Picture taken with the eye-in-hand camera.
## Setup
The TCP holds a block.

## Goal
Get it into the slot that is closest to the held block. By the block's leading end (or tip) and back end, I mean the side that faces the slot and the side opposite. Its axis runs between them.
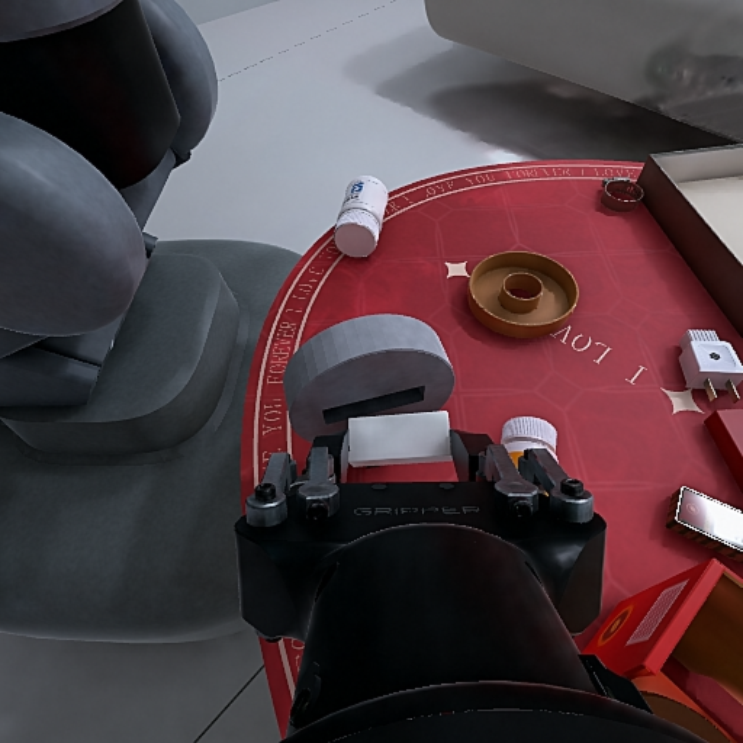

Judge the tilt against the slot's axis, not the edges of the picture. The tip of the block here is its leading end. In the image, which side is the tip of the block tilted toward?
Right

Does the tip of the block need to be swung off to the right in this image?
No.

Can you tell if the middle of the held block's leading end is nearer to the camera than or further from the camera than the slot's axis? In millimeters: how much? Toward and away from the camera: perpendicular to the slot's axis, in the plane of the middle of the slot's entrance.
further, 2 mm

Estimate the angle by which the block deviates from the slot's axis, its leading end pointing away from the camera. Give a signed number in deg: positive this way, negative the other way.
-8

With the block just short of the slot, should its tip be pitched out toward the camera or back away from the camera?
Back away from the camera

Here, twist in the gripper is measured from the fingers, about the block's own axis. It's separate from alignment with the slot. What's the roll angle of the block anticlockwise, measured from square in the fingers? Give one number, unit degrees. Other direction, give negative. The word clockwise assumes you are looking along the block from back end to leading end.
10

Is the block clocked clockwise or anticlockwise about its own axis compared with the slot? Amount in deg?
anticlockwise, 10°

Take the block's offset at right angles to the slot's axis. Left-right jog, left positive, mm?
10 mm
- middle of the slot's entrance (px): x=374, y=405
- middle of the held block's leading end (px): x=398, y=417
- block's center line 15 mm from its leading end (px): x=399, y=446
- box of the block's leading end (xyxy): [347, 410, 448, 424]
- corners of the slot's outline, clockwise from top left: x=321, y=410, x=425, y=385, x=423, y=400, x=325, y=424
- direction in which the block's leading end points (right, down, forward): [-0.01, -0.91, 0.42]
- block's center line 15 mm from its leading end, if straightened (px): x=407, y=443
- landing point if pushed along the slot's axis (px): x=392, y=401
